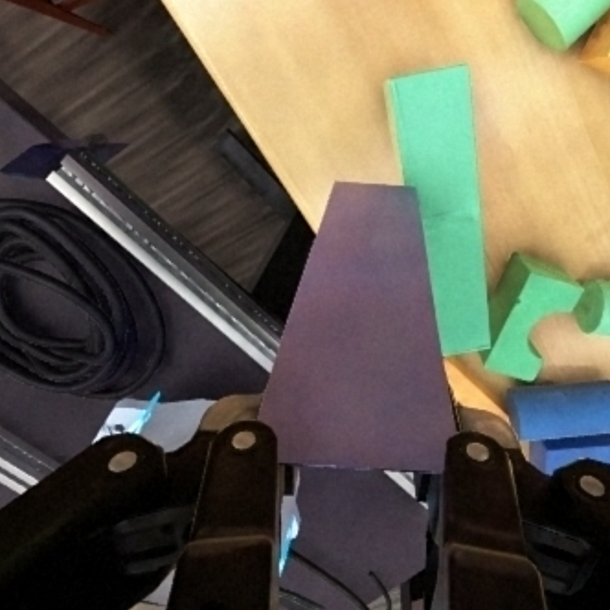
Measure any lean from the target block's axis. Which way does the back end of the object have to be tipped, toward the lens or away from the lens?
Toward the lens
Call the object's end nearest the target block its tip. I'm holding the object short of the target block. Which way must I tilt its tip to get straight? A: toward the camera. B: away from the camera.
B
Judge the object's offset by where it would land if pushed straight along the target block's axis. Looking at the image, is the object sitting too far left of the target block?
Yes
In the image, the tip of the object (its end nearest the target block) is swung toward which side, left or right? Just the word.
right
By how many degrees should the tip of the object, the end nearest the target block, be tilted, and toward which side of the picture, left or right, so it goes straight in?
3° to the left
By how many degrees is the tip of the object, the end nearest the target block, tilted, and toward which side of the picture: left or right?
3° to the right
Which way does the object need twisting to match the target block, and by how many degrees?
Counterclockwise, 14°
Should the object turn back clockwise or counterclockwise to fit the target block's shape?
counterclockwise
